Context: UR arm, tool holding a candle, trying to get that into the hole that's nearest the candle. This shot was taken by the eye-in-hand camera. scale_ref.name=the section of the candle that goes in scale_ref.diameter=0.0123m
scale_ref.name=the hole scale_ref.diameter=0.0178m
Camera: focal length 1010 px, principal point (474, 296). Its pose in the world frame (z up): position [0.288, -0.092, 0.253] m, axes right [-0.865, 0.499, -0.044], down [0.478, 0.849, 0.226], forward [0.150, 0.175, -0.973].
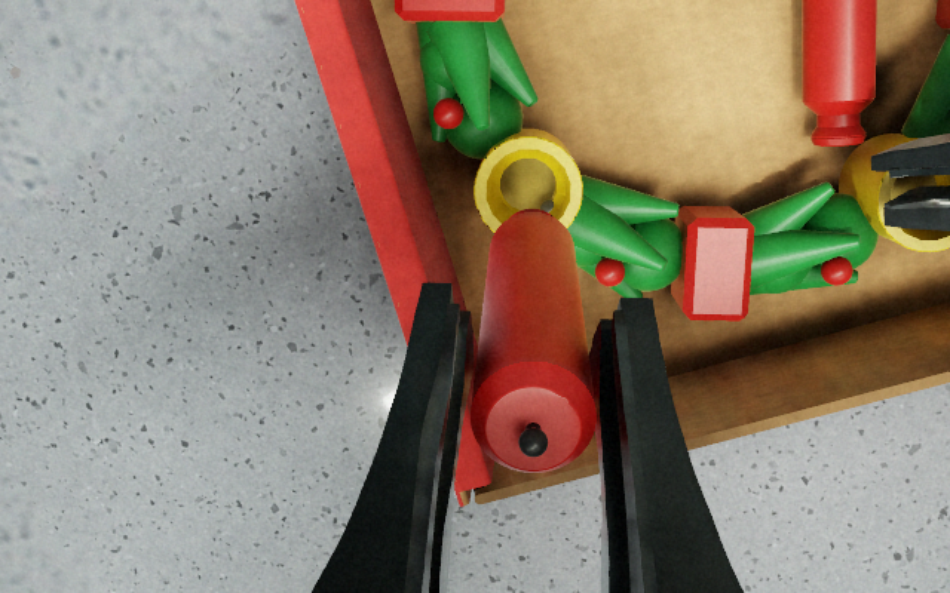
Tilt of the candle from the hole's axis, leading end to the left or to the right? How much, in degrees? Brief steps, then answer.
Leading end at (531, 236)
50 mm back along its center line: (532, 336)
If it were straight, that would be at (535, 292)
The difference has a component of 2.4 px to the left
At about 6.68 px/mm, that's 2.4 / 6.68 = 0.4 mm
Its tail end leans asin(0.4 / 50) = 0° that way
Answer: 0°

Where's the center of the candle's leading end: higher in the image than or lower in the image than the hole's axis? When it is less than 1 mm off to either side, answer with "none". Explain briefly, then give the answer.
Leading end at (531, 236), hole at (528, 191)
Gap along the axis ≈ 25.2 mm
Pushed straight in, it lands at (530, 217)
Its miss has a component of 25.6 px toward the bottom of the picture
Scale that way ≈ 4.5 px/mm
Offset = 25.6 / 4.5 = 5.7 mm
Answer: lower

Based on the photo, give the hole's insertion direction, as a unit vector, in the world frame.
[0.00, 0.00, -1.00]

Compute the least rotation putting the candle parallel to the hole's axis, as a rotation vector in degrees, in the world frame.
[7, -4, 0]

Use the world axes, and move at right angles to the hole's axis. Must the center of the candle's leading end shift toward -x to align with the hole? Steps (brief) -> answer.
Move to the right ≈ -0.6 mm, along [-0.87, 0.50, 0.00]
Move toward the bottom of the picture ≈ -5.7 mm, along [0.50, 0.87, 0.00]
x: -0.6 × -0.87 + -5.7 × 0.5 = -2.3 mm
Answer: yes

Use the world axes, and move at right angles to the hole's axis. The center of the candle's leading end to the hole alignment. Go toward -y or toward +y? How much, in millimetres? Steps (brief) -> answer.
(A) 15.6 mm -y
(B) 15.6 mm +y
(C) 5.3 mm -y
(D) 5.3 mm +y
Move to the right ≈ -0.6 mm, along [-0.87, 0.50, 0.00]
Move toward the bottom of the picture ≈ -5.7 mm, along [0.50, 0.87, 0.00]
y: -0.6 × 0.5 + -5.7 × 0.87 = -5.3 mm
Answer: C

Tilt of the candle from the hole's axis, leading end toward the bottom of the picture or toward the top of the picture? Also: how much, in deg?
up, 8°
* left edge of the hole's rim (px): (485, 191)
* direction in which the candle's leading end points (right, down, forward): [0.05, -0.36, 0.93]
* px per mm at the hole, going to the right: 4.6
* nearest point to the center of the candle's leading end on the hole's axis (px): (529, 207)
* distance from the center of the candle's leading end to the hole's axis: 5.7 mm
